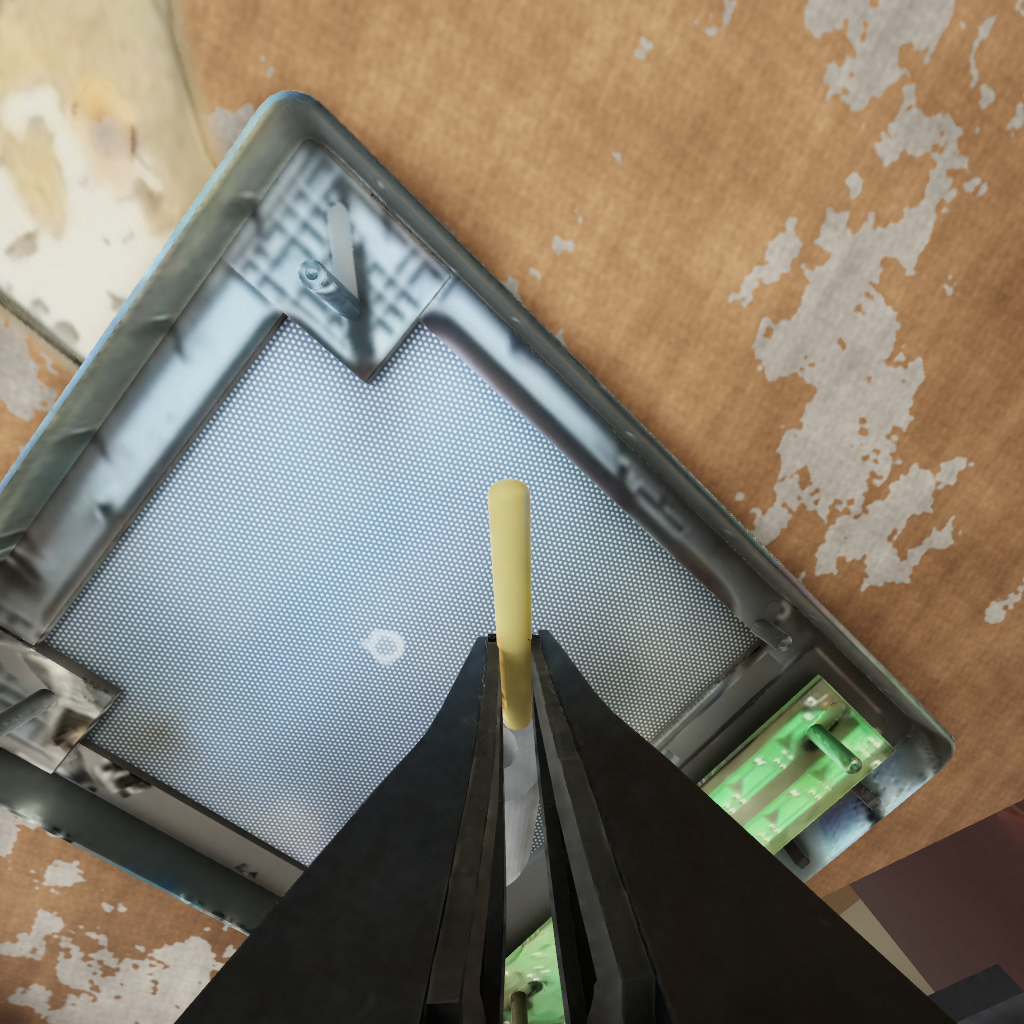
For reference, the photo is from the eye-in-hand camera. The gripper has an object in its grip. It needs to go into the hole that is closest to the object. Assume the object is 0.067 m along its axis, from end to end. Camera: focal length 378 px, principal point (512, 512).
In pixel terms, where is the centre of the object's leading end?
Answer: (517, 720)
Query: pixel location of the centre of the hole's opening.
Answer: (495, 746)
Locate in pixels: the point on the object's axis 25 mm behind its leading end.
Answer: (514, 650)
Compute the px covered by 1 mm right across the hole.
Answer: 3.5
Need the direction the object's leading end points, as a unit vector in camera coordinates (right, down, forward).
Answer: [0.03, 0.90, 0.44]
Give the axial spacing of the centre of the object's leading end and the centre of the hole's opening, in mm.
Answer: 15.7
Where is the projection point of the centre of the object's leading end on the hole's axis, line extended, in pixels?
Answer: (498, 709)
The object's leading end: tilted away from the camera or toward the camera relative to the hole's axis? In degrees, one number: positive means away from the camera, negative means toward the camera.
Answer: 1
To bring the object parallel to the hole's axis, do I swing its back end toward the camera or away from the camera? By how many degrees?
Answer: 1° away
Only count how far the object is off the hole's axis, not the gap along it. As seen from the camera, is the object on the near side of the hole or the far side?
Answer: near
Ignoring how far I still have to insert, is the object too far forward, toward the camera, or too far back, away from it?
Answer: It's too far forward.
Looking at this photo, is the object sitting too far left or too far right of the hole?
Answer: It's sitting too far right.
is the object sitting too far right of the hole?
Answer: yes
